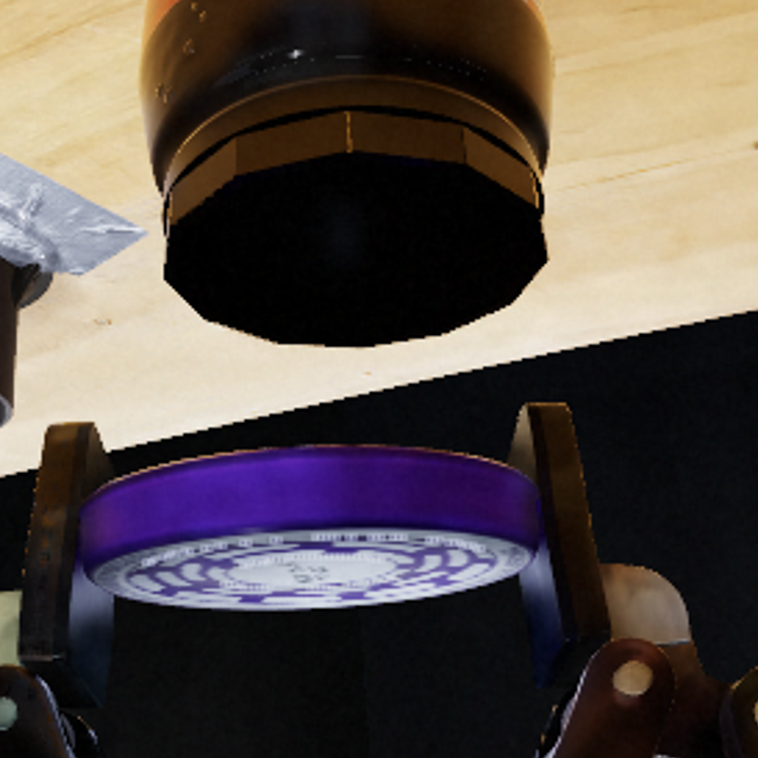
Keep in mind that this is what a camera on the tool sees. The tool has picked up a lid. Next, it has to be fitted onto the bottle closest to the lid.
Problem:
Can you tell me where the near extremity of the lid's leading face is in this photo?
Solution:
(297, 445)

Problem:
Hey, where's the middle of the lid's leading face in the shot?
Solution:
(309, 514)

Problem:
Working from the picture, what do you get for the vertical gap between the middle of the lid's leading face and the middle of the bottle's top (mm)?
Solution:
36.9

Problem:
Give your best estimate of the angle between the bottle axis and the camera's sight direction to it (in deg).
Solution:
60

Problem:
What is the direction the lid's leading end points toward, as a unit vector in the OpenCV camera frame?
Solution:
[-0.06, -0.95, 0.30]

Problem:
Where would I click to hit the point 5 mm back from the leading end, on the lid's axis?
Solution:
(310, 548)

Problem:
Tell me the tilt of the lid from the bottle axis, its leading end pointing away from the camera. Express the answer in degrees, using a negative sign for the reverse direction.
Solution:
-1

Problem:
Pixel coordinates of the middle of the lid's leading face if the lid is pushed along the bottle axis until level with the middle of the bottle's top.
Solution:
(302, 290)

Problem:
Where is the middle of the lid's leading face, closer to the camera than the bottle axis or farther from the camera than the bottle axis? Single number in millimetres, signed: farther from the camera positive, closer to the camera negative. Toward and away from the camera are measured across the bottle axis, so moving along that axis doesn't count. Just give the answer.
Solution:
6.2

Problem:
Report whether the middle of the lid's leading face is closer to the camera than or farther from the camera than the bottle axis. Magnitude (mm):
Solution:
6.2 mm farther

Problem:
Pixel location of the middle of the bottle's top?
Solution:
(357, 268)
